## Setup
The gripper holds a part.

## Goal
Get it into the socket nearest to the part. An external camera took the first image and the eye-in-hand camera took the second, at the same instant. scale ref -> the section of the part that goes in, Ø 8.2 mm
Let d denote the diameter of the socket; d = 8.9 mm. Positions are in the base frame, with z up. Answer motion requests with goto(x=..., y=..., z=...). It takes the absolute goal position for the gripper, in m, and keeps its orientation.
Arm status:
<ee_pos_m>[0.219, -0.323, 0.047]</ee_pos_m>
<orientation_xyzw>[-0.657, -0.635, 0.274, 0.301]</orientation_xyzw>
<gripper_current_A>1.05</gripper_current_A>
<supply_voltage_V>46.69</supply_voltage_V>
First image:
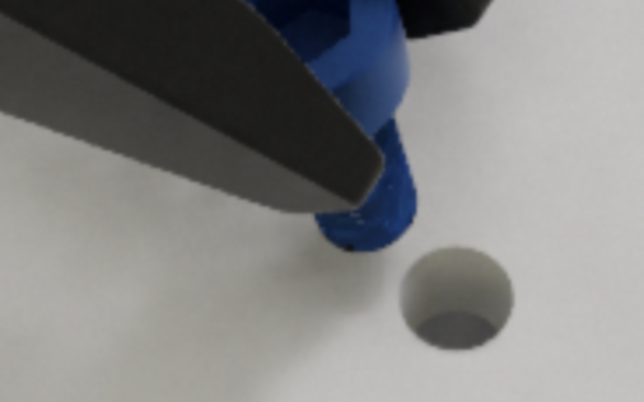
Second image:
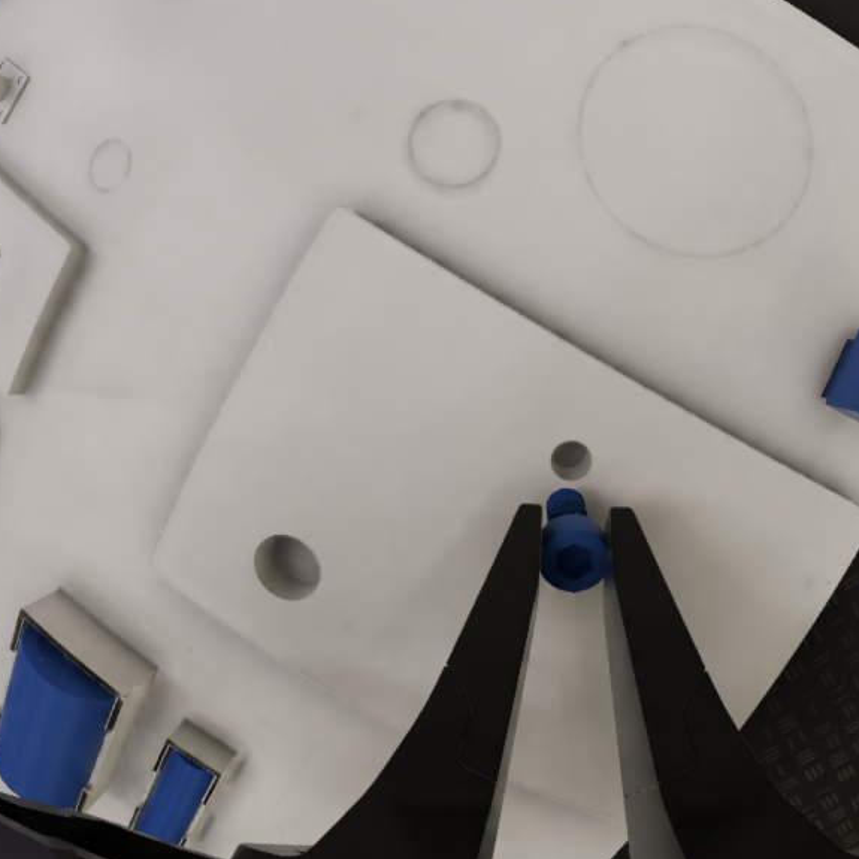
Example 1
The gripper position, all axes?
[0.219, -0.323, 0.047]
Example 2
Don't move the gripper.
goto(x=0.219, y=-0.323, z=0.047)
